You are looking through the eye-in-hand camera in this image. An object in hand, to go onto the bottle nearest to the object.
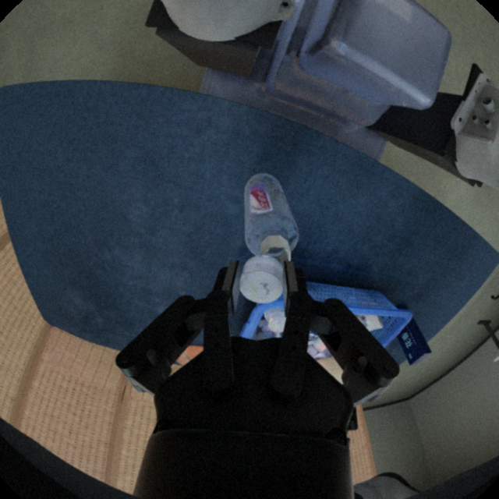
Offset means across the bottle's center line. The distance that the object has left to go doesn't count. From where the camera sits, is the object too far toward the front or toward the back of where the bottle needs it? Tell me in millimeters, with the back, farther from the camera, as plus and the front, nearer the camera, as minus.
-3 mm

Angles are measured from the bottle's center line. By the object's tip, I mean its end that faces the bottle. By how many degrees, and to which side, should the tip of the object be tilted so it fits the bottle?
9.7° to the left

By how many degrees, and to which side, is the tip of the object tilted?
9.7° to the right

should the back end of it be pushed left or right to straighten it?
right

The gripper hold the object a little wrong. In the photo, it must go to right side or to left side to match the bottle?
Right side

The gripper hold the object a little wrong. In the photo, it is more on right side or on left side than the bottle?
Left side

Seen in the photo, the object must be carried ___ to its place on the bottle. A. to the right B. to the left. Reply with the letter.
A

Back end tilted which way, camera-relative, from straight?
Toward the camera.
